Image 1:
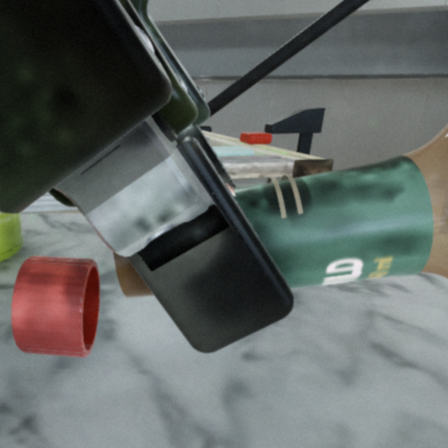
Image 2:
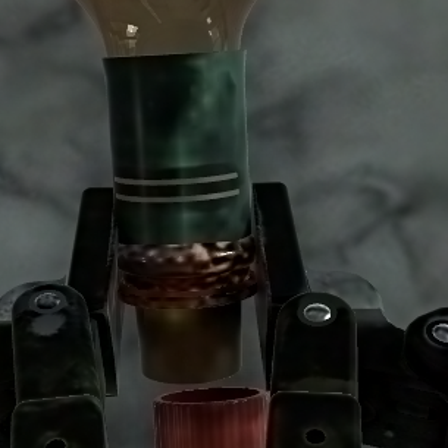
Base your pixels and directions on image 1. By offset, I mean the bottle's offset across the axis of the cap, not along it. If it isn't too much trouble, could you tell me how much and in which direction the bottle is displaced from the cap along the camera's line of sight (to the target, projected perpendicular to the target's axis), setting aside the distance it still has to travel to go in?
2 mm toward the camera
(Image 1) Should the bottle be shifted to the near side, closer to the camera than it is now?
No
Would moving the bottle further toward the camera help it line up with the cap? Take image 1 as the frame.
No
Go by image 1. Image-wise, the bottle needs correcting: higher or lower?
Lower
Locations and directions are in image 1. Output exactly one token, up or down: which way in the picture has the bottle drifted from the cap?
up
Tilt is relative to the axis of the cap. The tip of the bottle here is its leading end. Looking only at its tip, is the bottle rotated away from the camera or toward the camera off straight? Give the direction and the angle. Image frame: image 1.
Away from the camera, 5°
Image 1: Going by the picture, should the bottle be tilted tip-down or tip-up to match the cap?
tip-up
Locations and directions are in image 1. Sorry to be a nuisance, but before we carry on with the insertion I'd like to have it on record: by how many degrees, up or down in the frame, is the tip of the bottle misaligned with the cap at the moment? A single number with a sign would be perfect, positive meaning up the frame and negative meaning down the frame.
-11°
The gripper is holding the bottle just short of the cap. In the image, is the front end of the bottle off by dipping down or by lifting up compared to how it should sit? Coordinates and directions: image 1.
down
